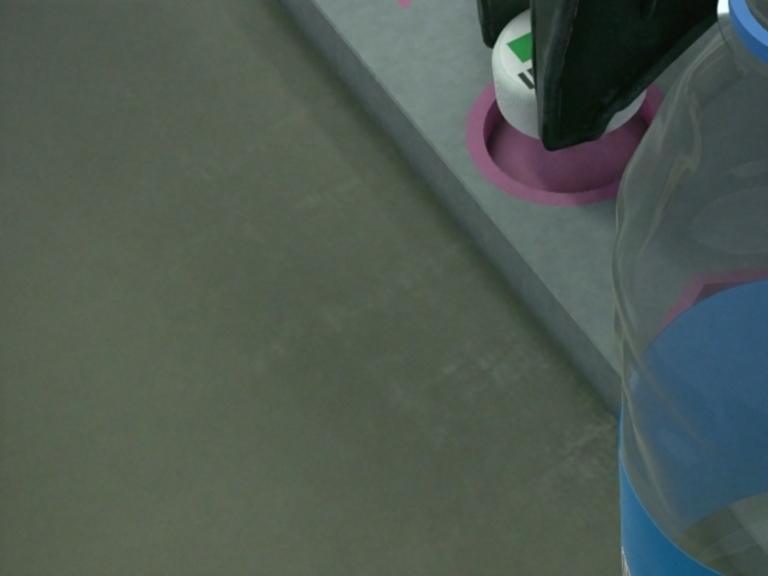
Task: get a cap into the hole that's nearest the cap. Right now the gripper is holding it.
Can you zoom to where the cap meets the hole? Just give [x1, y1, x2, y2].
[450, 0, 750, 300]
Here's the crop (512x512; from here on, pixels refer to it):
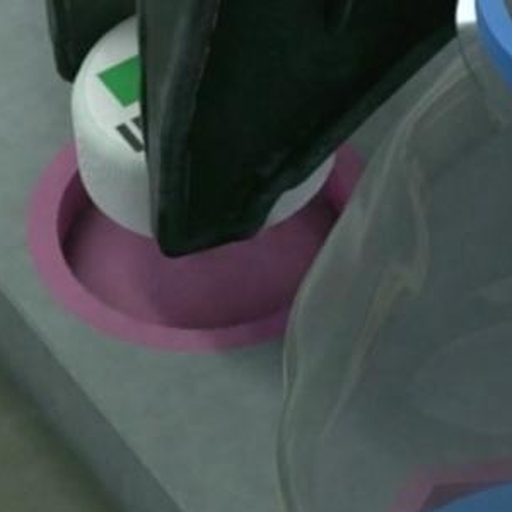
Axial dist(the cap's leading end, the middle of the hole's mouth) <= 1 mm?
No
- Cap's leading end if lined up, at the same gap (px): (199, 159)
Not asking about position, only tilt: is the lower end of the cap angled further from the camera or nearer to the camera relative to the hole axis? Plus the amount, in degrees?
Nearer, 2°
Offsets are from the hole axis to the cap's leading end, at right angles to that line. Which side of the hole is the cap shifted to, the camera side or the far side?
The far side, 1.7 mm.
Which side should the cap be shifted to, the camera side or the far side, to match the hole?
The camera side, 1.7 mm.
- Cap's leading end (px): (207, 148)
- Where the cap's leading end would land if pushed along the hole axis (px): (211, 208)
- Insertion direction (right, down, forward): [0.09, 0.63, 0.77]
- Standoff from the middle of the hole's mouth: 11.2 mm
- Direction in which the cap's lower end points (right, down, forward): [0.15, 0.65, 0.75]
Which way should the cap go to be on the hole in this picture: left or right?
left
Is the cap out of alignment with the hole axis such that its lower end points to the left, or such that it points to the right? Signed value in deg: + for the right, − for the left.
+3
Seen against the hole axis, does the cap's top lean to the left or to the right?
Left
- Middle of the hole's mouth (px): (202, 218)
